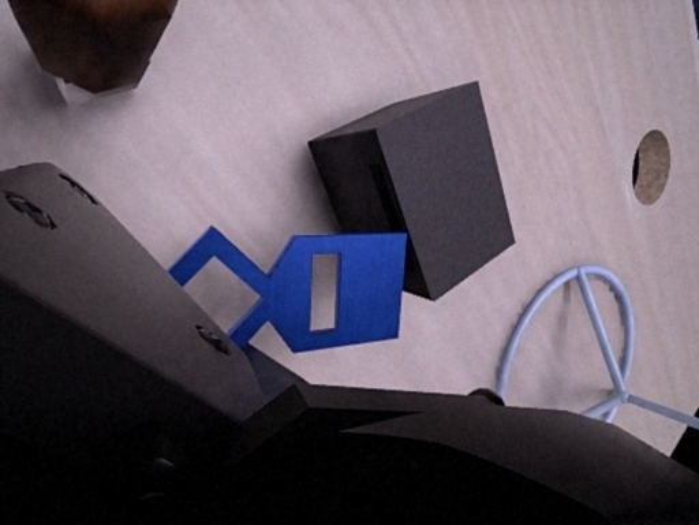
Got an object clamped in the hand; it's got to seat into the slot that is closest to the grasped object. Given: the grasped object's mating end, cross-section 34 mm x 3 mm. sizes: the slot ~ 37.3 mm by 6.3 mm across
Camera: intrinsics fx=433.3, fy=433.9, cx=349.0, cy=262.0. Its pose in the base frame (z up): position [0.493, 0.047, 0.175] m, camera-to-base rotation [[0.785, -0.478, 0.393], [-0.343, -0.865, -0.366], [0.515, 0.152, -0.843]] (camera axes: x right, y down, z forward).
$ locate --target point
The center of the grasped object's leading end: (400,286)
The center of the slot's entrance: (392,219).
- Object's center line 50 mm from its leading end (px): (236,300)
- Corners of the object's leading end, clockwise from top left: (402,231), (407,233), (399,338), (394,335)
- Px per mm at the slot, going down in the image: 3.1
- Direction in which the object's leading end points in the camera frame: [0.91, -0.05, 0.41]
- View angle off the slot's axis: 59°
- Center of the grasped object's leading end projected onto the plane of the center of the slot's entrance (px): (423,270)
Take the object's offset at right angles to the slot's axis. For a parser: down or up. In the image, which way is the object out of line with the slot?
down
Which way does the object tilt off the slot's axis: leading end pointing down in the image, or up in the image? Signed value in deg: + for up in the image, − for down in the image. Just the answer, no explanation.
-25
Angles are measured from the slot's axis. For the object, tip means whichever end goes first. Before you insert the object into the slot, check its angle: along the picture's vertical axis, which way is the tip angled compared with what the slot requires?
Down
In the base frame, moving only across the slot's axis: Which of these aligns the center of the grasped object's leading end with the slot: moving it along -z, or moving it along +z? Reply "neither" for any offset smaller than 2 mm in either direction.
-z
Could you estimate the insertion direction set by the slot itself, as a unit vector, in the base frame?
[1.00, 0.00, 0.00]
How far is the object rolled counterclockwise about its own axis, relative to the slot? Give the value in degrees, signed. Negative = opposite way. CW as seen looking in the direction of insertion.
-3
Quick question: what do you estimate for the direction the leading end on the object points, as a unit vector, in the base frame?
[0.90, -0.42, 0.12]
